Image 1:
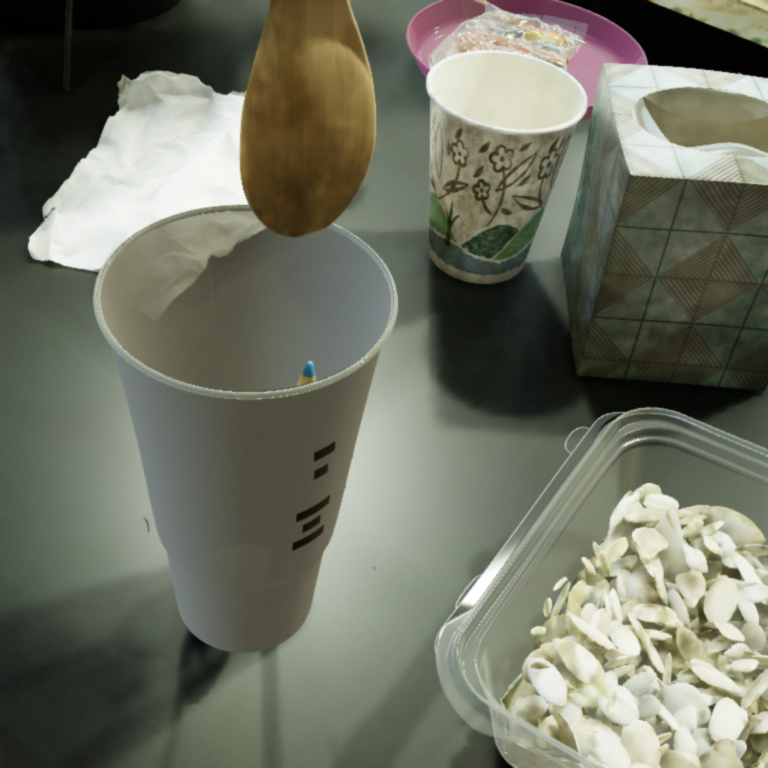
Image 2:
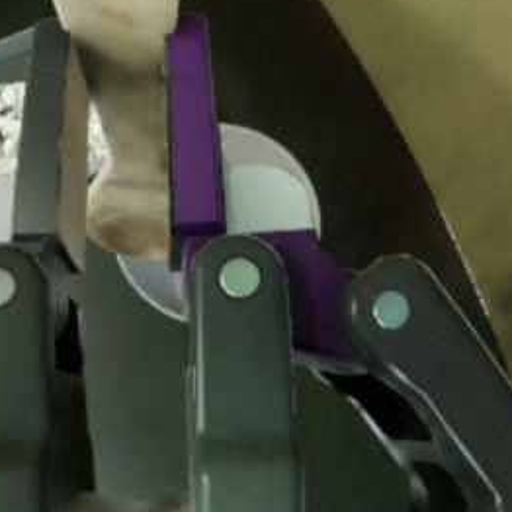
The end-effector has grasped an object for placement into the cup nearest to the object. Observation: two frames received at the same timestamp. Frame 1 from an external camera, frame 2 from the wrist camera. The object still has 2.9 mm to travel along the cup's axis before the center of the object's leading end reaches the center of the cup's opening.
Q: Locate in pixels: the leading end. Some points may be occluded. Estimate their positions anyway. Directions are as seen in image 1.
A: (307, 231)

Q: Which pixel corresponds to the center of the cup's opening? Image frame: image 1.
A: (248, 290)

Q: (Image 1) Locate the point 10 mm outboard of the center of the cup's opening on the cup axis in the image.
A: (248, 265)

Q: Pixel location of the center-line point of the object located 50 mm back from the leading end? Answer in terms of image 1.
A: (303, 103)

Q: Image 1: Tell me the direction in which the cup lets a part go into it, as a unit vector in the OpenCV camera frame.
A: [-0.09, 0.72, 0.69]

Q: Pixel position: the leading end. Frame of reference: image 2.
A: (147, 252)

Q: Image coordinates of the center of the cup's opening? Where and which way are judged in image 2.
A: (216, 219)

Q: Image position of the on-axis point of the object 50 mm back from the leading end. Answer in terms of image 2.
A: (142, 225)

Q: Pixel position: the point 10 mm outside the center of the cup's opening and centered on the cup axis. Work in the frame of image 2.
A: (217, 213)

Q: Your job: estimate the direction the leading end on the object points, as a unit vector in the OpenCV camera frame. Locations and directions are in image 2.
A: [0.00, 0.31, 0.95]

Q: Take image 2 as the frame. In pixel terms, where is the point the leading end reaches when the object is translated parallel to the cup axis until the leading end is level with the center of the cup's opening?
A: (147, 253)

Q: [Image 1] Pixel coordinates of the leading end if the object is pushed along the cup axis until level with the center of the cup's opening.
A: (306, 238)

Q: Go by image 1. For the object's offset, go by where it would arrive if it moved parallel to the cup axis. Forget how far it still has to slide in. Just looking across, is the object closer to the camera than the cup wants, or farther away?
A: farther away

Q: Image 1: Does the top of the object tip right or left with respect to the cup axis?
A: Left

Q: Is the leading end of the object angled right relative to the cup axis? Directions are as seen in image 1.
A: Yes

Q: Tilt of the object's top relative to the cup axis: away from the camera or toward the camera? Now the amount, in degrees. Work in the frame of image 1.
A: Toward, 2 deg

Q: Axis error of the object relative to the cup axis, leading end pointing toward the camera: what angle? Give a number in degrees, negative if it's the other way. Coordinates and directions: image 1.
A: -2
